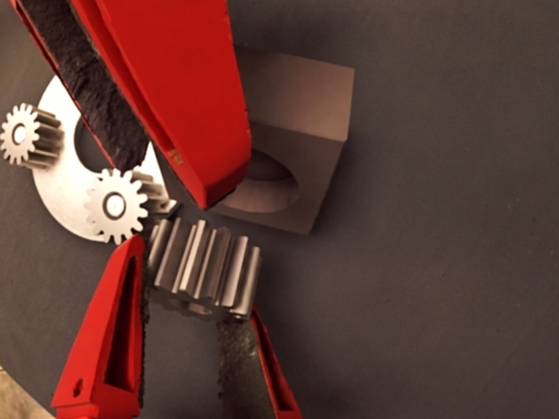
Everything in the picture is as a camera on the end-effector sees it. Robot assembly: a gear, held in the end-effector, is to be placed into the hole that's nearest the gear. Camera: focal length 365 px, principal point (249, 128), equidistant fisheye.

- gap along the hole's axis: 20 mm
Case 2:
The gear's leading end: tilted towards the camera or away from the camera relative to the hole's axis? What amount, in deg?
4° away
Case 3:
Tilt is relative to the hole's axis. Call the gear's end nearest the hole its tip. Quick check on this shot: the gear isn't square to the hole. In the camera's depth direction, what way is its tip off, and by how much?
Away from the camera, 4°
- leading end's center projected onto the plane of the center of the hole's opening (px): (222, 202)
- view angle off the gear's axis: 68°
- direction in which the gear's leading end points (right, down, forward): [0.19, -0.72, 0.66]
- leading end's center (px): (207, 245)
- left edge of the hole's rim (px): (178, 159)
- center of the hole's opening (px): (237, 180)
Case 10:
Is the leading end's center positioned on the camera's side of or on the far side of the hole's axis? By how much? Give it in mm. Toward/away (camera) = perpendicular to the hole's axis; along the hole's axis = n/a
20 mm to the far side
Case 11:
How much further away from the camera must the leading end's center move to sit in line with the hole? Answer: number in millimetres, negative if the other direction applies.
-20
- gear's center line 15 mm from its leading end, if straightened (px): (194, 281)
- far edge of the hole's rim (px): (227, 206)
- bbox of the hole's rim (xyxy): [178, 140, 298, 212]
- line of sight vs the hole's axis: 60°
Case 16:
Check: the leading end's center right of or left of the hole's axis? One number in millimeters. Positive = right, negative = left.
-2
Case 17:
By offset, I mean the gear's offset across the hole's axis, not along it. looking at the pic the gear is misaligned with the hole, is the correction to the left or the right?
to the right
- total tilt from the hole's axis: 5°
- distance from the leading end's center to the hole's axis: 20 mm
